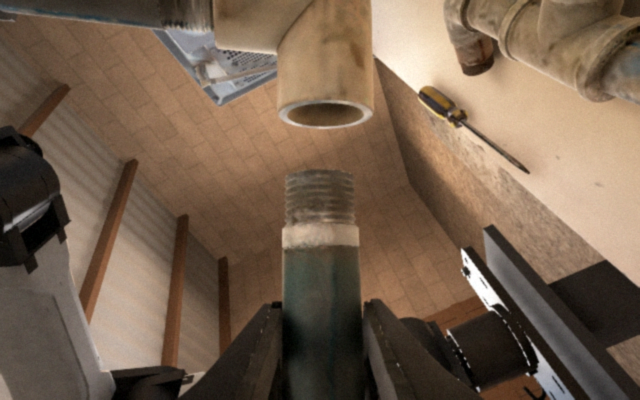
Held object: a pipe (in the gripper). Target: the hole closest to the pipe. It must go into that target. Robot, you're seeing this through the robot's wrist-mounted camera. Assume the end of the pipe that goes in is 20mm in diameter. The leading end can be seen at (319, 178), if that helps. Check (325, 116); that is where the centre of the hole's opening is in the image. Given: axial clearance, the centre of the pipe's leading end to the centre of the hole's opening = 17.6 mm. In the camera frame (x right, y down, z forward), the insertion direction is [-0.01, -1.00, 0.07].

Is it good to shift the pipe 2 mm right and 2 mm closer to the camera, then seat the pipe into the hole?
No. Swing the pipe's back end 7° farther from the camera, pivoting on its leading end. Then make that move, and slide it straight in.
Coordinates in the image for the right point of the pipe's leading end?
(354, 177)
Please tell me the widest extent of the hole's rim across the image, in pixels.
74
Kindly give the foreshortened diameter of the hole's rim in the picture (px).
23
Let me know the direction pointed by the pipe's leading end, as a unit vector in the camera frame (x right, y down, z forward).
[-0.02, -0.98, 0.19]
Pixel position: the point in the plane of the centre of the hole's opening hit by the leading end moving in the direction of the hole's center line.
(319, 117)
